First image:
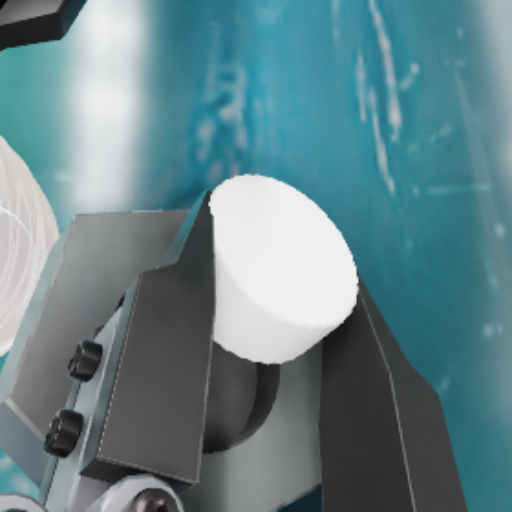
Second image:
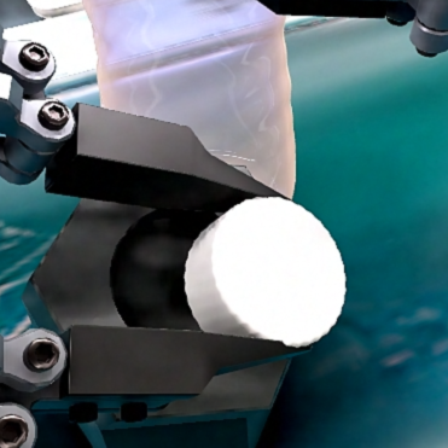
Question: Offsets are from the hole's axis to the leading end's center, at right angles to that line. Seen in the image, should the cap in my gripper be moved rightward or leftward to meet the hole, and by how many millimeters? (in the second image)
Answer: Leftward, 13.9 mm

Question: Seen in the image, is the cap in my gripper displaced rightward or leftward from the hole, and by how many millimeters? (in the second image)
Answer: Rightward, 13.9 mm

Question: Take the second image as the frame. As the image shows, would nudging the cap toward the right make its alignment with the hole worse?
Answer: Yes

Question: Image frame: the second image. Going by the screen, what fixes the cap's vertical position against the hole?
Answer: Bring it higher

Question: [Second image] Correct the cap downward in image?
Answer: No

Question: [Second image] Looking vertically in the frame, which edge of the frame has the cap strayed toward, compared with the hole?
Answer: The bottom edge

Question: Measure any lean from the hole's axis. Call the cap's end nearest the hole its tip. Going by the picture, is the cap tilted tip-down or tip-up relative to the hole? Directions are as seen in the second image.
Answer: tip-down

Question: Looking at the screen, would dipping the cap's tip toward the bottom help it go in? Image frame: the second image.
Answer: No

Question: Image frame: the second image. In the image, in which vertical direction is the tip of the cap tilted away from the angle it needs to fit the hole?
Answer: Down

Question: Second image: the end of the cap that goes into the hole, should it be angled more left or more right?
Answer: right

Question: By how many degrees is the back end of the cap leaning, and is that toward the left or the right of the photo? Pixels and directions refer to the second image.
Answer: 8°, toward the right.
